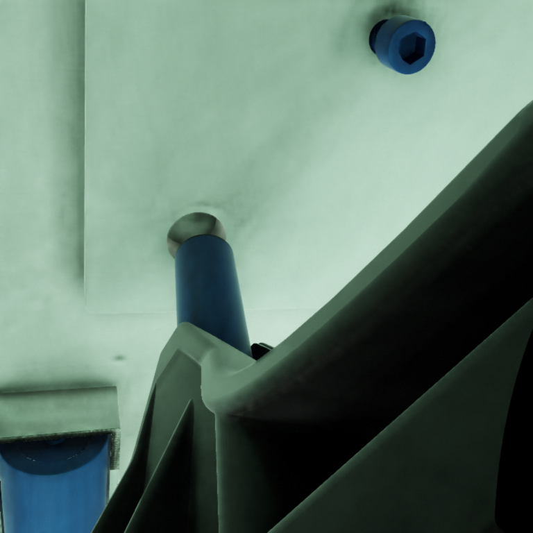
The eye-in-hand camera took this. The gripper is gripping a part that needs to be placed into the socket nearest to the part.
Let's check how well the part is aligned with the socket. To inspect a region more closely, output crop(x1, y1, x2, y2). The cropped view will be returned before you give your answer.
crop(70, 170, 260, 360)
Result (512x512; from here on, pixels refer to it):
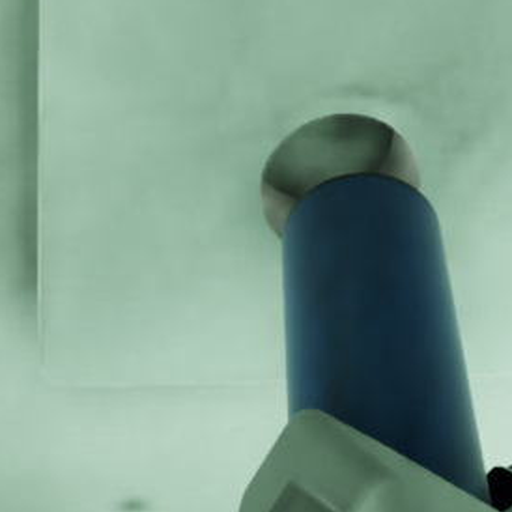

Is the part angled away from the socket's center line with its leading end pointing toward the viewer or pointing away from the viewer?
Toward

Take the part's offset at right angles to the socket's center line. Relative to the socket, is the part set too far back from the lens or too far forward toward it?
Too far back from the lens, 0.8 mm.

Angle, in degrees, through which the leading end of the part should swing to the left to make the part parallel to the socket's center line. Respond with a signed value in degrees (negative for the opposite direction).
+8

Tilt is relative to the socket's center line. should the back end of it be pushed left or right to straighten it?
right

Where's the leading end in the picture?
[361, 238]

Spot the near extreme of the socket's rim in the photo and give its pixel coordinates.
[314, 120]

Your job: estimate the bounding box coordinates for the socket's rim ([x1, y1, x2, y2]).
[261, 114, 418, 256]

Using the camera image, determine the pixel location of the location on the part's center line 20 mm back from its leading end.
[374, 359]

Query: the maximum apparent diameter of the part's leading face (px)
160 px

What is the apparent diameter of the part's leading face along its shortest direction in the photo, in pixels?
132 px

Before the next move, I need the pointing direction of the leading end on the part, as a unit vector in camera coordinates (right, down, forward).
[-0.14, -0.56, 0.82]

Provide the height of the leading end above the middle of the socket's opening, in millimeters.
9.9 mm

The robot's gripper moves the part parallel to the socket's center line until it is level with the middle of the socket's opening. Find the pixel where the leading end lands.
[344, 193]

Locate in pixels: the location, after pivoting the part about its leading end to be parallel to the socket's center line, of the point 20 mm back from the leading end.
[402, 343]

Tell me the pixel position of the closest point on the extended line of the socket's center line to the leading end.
[358, 232]
